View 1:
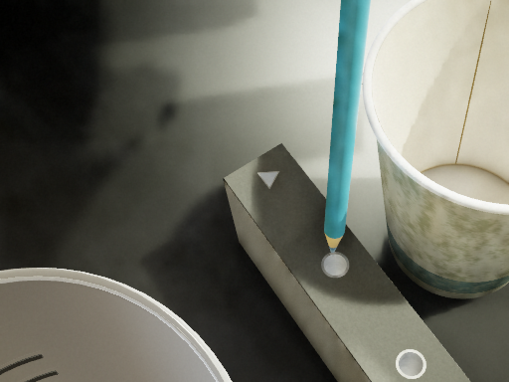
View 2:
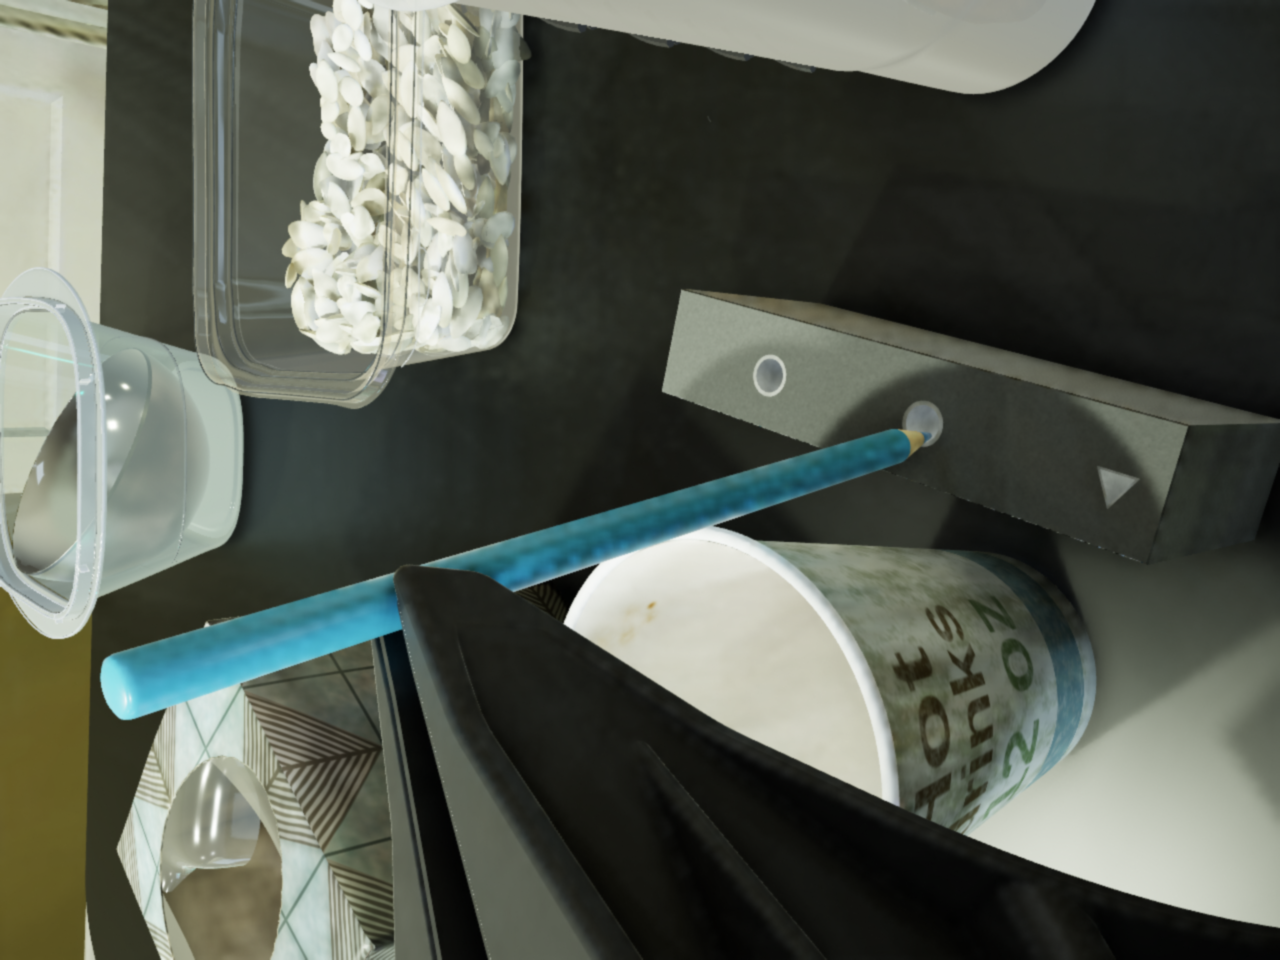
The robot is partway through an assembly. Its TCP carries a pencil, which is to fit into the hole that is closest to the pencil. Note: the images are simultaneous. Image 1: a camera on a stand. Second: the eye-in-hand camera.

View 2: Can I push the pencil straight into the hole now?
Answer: Not yet. Tilt the pencil's back end 8° toward the top of the picture and 3° to the far side, pivoting on its leading end. Move the pencil 2.5 mm toward the top of the picture and 3.2 mm to the far side. Then push it straight in.

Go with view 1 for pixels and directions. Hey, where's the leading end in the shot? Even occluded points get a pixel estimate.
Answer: (332, 251)

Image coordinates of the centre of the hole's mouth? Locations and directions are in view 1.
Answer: (335, 264)

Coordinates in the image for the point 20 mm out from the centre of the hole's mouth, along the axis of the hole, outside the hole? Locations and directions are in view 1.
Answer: (335, 242)

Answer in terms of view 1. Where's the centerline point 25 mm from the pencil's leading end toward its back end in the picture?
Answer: (336, 212)

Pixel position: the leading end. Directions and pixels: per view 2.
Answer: (929, 435)

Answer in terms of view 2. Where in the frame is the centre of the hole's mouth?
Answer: (922, 423)

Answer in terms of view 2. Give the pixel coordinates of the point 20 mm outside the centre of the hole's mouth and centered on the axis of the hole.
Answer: (869, 424)

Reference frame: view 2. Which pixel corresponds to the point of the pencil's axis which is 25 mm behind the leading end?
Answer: (868, 454)

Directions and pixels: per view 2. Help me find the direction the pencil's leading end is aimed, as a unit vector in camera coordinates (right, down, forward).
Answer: [0.66, -0.18, 0.73]

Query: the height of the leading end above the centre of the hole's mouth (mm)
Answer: 2.4 mm

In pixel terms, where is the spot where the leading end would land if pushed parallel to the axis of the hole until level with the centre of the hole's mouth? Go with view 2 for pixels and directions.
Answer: (935, 435)

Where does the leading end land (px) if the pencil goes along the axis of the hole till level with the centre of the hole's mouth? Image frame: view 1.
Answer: (332, 254)

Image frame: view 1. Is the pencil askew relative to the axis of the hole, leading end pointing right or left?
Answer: Left
